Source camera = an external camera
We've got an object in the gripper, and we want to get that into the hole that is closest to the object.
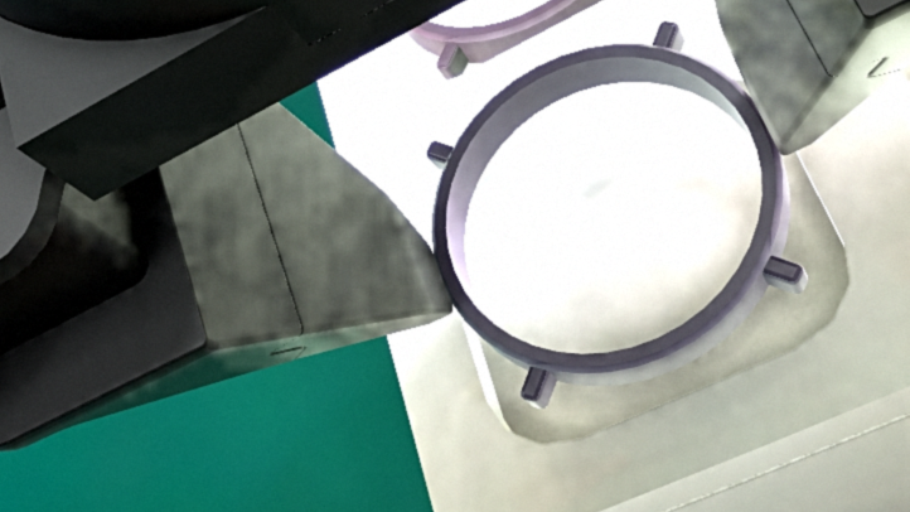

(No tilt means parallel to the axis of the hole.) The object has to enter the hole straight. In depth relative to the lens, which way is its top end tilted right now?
Toward the lens
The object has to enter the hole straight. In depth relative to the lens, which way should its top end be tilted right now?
Away from the lens
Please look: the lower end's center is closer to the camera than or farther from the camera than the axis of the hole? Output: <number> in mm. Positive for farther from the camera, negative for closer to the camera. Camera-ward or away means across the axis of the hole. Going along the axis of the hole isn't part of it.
-0.9
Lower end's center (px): (611, 222)
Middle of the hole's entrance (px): (623, 239)
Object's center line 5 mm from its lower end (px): (601, 208)
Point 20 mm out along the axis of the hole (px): (572, 161)
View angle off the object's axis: 26 degrees
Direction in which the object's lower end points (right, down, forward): [0.45, 0.31, 0.84]
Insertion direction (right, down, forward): [0.50, 0.46, 0.73]
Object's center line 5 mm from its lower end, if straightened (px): (598, 203)
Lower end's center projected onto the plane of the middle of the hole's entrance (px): (625, 244)
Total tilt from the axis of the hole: 11 degrees
